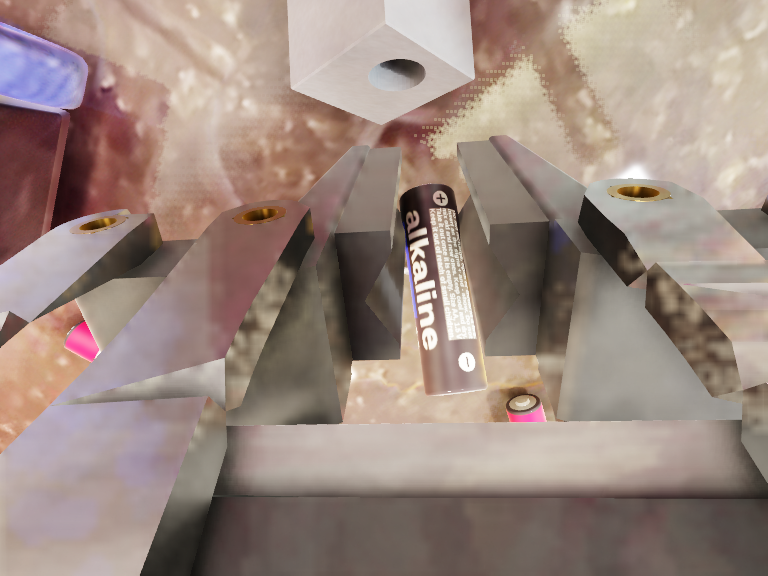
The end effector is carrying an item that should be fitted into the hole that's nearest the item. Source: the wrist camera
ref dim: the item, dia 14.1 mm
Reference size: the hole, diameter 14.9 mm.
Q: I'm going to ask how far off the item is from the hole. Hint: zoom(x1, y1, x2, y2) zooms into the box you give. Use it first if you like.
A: zoom(220, 0, 690, 470)
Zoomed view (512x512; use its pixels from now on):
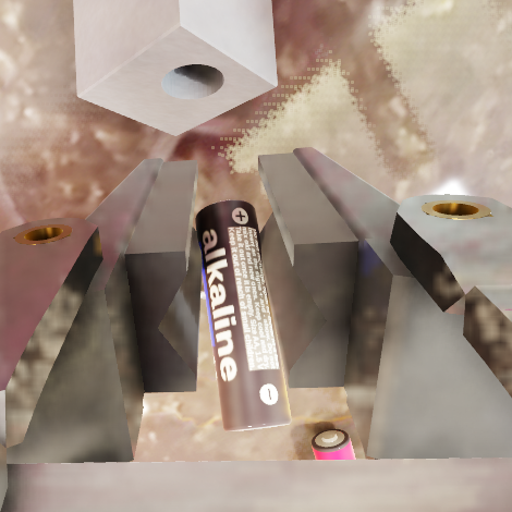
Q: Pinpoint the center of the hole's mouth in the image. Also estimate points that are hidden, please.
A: [192, 82]
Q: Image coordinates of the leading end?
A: [223, 208]
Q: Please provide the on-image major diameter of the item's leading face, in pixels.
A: 58 px
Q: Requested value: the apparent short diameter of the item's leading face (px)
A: 26 px
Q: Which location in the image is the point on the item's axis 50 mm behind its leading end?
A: [257, 427]
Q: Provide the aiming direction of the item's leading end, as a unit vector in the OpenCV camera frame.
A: [-0.12, -0.96, 0.26]
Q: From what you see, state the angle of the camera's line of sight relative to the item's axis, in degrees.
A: 64°
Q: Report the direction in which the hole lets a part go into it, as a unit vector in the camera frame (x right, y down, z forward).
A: [-0.05, -1.00, 0.07]
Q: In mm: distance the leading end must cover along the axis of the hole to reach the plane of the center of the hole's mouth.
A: 30.7 mm
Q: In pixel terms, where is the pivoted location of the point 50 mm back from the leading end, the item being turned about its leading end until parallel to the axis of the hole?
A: [237, 426]
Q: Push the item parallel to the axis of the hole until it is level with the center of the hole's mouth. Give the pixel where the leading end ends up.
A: [216, 82]
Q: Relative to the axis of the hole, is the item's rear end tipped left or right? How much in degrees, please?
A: Right, 4°
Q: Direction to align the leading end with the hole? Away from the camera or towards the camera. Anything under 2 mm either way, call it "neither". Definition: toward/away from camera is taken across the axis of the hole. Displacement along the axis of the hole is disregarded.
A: neither
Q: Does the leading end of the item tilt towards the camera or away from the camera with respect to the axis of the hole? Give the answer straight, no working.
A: Away
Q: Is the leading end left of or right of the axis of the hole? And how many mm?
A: Right, 5.5 mm
